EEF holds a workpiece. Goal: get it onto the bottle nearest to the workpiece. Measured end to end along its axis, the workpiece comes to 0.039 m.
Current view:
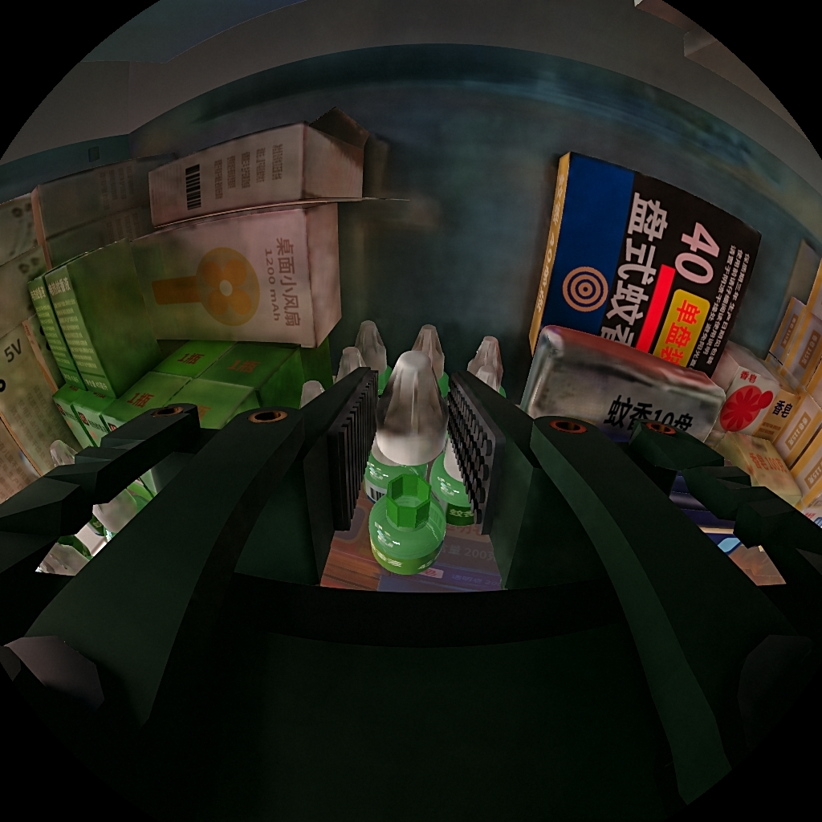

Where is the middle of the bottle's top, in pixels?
(409, 491)
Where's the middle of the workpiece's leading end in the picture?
(410, 436)
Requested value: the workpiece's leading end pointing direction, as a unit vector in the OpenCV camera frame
[-0.03, 0.66, 0.75]
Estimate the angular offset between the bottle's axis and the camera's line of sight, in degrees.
37°
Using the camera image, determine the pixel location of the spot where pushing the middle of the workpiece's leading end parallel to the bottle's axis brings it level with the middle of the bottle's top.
(408, 487)
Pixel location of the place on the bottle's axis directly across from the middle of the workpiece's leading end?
(411, 440)
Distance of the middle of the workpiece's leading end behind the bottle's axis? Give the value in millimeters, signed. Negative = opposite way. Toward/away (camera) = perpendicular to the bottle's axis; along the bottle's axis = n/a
2.2
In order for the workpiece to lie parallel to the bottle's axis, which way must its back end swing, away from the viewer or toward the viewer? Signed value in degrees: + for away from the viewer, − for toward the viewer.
9
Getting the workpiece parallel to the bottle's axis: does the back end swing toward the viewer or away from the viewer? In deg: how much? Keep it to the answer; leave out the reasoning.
away, 9°
